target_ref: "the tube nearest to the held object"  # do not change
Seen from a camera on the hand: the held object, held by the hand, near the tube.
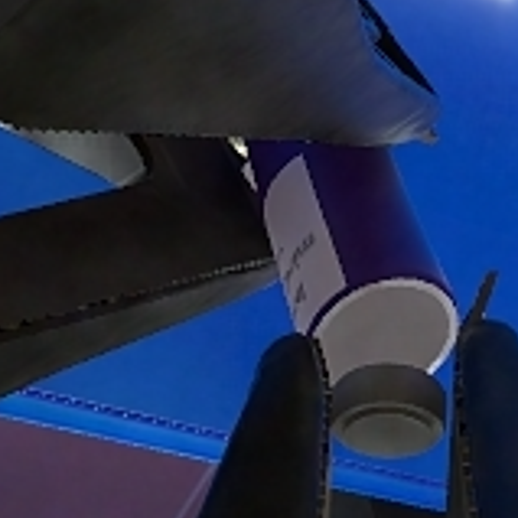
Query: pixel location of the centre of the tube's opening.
(384, 339)

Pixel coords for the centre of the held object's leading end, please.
(388, 391)

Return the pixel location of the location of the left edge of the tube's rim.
(319, 364)

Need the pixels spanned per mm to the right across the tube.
12.7

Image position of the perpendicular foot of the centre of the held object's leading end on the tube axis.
(400, 386)

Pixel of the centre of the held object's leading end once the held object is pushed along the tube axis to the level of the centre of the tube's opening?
(373, 344)

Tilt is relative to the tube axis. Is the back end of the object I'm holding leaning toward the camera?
No.

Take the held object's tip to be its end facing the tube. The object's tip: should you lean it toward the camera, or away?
away

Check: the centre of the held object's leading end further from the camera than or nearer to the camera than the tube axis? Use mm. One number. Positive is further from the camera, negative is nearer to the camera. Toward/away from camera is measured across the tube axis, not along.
0.1

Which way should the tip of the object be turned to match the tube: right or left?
Left

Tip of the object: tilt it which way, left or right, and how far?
17.9° to the left

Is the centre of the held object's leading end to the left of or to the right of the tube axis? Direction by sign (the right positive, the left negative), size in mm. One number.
-1.0

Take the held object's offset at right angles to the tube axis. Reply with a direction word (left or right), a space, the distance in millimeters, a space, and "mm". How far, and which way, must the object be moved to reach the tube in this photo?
right 1.0 mm
